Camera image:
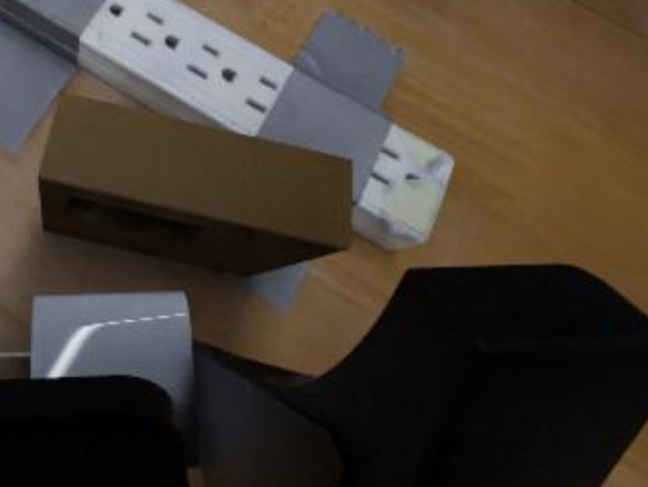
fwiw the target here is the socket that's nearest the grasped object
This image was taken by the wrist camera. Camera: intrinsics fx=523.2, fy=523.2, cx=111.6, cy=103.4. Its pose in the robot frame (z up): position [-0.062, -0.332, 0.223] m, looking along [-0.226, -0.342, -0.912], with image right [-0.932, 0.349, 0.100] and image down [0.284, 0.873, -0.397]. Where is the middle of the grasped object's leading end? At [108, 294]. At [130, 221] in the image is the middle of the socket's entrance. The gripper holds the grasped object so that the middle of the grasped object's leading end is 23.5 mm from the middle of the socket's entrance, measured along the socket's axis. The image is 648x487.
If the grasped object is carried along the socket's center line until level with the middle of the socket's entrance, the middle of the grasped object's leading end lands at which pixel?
[124, 215]
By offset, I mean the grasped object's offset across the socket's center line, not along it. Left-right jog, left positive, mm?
-2 mm
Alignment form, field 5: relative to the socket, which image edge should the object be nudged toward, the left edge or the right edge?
Right edge
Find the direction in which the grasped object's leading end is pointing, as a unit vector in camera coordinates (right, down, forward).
[-0.04, -0.92, 0.40]
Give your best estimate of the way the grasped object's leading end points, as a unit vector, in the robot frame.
[-0.32, -0.95, 0.00]
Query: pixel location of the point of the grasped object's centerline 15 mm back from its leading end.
[110, 351]
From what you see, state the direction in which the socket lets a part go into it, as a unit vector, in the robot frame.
[-0.54, -0.84, 0.00]
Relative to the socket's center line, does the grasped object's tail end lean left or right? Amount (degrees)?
Right, 14 degrees
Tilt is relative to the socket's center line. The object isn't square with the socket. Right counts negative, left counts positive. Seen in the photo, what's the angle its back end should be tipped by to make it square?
14°
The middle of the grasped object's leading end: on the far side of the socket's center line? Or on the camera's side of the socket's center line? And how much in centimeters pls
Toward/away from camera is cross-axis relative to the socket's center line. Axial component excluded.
Hard to tell from this view: somewhere between 1.7 cm to the camera's side and 0.4 cm to the camera's side. A closer look or another angle would help.
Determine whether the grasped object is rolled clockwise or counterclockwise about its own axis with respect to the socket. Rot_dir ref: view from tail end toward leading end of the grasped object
Counterclockwise
